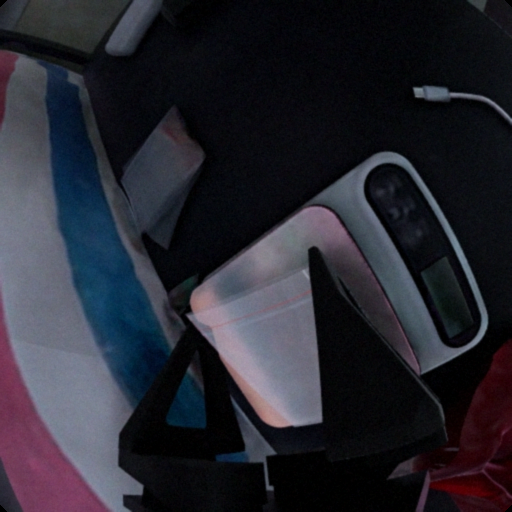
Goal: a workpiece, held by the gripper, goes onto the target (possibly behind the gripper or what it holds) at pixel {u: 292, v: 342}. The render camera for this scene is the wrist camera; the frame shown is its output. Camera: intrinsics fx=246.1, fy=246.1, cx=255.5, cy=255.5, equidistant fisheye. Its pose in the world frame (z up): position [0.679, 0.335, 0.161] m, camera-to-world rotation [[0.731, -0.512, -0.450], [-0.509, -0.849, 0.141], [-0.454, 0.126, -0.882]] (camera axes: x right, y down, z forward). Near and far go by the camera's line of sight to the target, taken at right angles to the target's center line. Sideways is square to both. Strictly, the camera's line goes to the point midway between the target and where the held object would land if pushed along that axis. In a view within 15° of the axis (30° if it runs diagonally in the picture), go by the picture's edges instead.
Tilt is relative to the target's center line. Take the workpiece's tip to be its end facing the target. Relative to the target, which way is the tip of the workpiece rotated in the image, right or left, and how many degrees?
Left, 14.2 degrees
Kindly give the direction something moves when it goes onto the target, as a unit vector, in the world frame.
[0.00, 0.00, -1.00]
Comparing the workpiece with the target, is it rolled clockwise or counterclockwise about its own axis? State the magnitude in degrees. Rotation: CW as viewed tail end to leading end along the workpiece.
Clockwise, 1.9 degrees
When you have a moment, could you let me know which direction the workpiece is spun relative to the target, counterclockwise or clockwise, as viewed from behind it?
Clockwise
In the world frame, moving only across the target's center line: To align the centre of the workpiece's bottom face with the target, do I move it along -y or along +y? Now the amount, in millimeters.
+y, 9.5 mm
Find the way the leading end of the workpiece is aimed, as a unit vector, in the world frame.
[-0.01, 0.28, -0.96]
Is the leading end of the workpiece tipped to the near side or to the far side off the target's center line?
Near side
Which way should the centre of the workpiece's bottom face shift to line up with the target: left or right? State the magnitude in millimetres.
Left, 12.1 mm
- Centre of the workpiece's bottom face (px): [301, 366]
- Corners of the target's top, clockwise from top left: [183, 296], [323, 193], [427, 384], [268, 430]
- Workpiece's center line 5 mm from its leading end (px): [300, 372]
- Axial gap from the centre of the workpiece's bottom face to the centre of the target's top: 18.5 mm
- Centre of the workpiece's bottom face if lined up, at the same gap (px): [281, 356]
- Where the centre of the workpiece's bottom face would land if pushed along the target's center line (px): [311, 350]
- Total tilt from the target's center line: 16.2 degrees
